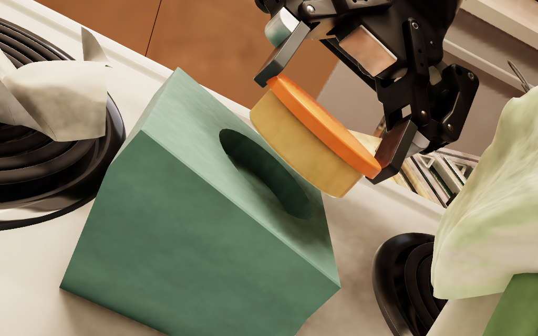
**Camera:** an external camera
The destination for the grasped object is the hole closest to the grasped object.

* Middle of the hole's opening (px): (267, 172)
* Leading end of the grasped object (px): (294, 156)
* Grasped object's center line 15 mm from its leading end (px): (313, 136)
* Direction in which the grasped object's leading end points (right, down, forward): [-0.66, 0.72, 0.20]
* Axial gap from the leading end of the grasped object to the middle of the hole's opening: 20.2 mm
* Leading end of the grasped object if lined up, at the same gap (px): (291, 147)
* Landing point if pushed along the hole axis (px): (269, 181)
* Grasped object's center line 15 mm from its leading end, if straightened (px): (313, 136)
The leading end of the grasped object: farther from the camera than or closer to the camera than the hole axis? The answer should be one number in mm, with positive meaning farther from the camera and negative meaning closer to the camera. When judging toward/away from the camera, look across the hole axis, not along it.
-9.0
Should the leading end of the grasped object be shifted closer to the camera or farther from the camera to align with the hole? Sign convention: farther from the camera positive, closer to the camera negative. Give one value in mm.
9.0
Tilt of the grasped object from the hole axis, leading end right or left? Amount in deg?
1 degree right
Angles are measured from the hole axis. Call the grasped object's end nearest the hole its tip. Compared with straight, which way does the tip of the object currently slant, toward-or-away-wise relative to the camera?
Toward the camera
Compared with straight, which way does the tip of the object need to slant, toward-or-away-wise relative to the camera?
Away from the camera
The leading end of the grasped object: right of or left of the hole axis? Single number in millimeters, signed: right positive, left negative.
4.4
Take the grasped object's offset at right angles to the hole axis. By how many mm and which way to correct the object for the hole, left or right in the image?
4.4 mm left
